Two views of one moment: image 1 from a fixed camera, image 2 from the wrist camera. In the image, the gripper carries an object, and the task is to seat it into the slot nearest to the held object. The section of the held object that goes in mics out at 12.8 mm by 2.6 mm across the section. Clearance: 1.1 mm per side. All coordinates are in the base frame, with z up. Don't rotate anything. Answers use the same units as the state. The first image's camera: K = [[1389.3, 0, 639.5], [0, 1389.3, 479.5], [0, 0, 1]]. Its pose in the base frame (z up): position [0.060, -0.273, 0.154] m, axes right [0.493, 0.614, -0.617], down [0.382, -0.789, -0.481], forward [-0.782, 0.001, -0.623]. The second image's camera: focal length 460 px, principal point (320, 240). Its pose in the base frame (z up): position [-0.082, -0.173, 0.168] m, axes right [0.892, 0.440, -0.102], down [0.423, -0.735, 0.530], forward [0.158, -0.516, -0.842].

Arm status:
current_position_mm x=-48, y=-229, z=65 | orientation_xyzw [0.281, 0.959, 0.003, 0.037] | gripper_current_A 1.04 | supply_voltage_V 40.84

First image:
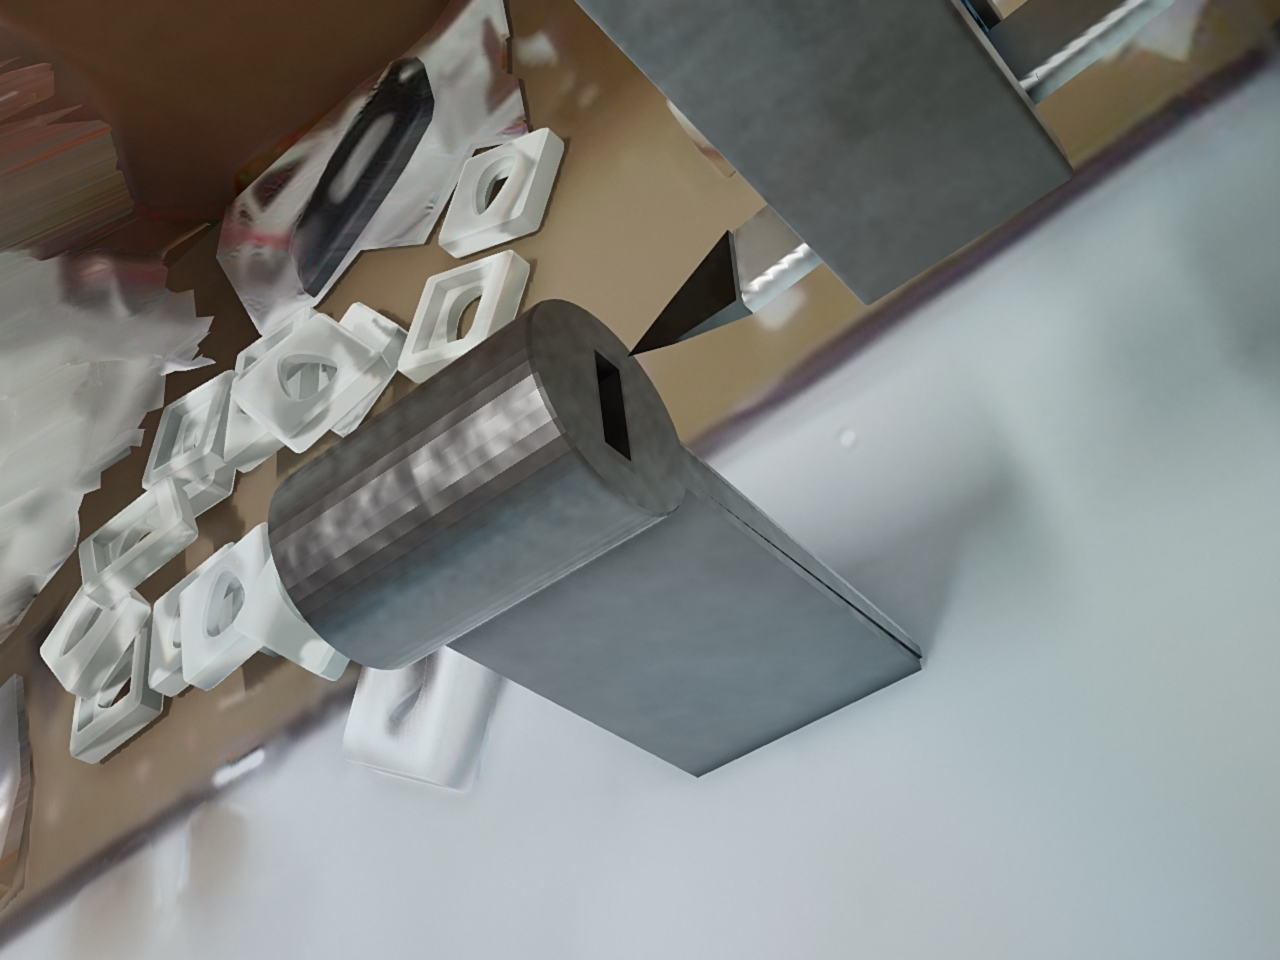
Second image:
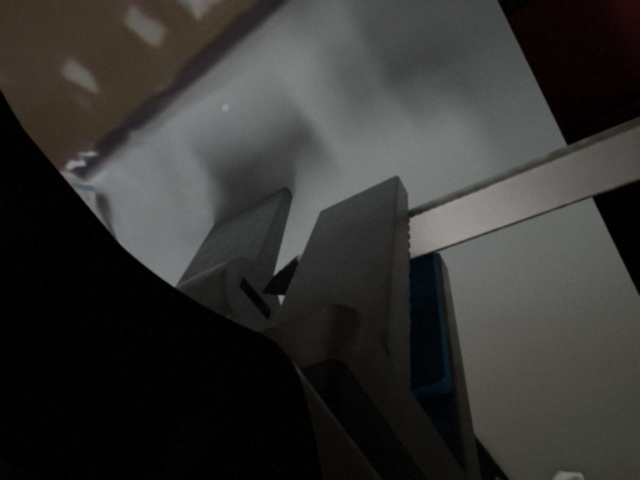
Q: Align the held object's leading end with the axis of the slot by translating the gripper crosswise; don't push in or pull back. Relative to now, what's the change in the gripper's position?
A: x=2, y=-1, z=-3
